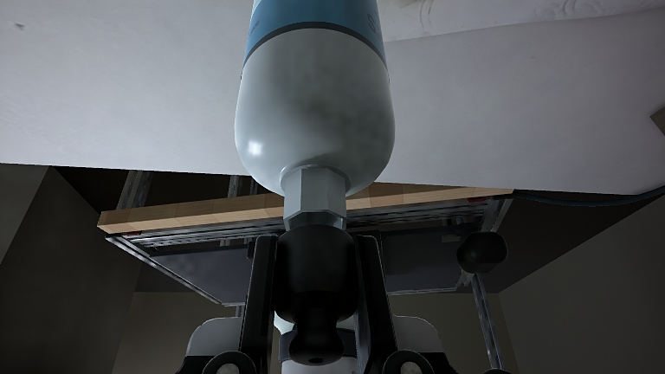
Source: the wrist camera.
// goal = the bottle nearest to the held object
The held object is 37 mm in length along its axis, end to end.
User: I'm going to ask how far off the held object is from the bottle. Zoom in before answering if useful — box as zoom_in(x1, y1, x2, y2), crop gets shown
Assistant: zoom_in(210, 144, 440, 374)
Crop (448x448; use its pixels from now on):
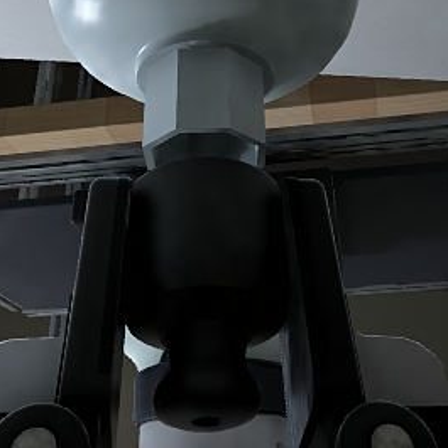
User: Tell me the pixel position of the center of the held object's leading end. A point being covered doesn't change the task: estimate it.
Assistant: (205, 201)
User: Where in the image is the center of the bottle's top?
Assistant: (205, 157)
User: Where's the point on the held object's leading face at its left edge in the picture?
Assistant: (126, 202)
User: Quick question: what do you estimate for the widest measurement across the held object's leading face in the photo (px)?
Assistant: 157
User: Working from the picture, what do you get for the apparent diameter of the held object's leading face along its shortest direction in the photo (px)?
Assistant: 88
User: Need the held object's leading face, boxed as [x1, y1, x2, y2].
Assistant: [126, 153, 283, 241]
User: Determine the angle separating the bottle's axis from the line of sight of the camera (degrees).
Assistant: 63
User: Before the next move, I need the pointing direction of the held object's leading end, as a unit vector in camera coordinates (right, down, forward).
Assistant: [-0.04, -0.73, 0.68]
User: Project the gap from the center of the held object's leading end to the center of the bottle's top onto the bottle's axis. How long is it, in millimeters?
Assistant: 6 mm
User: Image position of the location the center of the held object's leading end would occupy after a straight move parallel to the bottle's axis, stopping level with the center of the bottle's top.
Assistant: (205, 169)
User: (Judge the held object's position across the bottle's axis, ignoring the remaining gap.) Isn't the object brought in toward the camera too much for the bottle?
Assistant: No
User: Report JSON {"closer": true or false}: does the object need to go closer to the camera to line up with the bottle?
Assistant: {"closer": true}
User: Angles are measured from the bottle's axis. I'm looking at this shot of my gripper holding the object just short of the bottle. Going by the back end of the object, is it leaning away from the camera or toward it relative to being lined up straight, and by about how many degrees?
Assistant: Toward the camera, 11°
